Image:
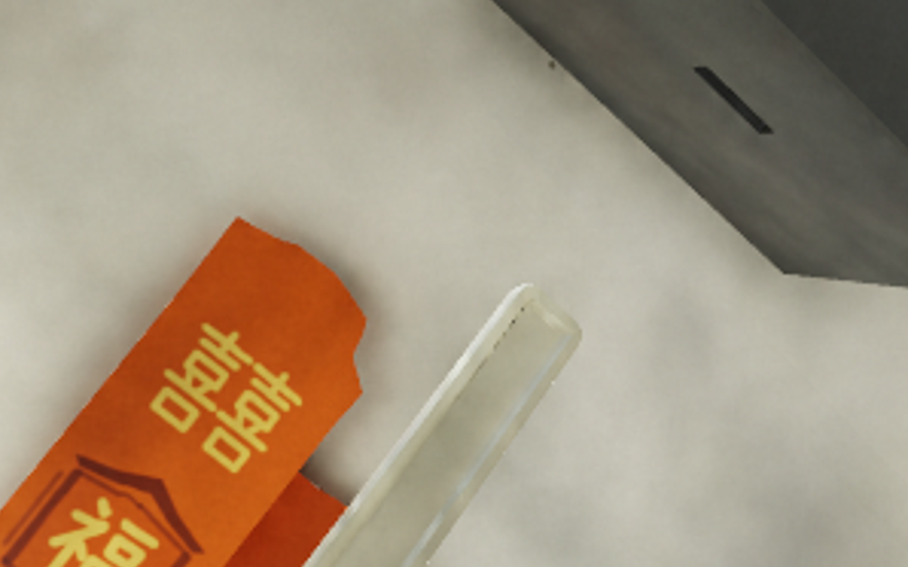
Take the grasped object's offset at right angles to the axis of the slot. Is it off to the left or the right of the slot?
left
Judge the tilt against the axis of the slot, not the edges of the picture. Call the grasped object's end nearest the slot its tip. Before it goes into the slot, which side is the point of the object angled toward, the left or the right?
It's angled toward the left.
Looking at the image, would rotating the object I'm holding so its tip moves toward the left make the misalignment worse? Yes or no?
Yes
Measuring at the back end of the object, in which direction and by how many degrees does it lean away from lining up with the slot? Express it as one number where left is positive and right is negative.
-2°
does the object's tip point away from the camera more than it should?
yes
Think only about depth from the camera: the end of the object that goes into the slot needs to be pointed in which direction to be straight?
Toward the camera
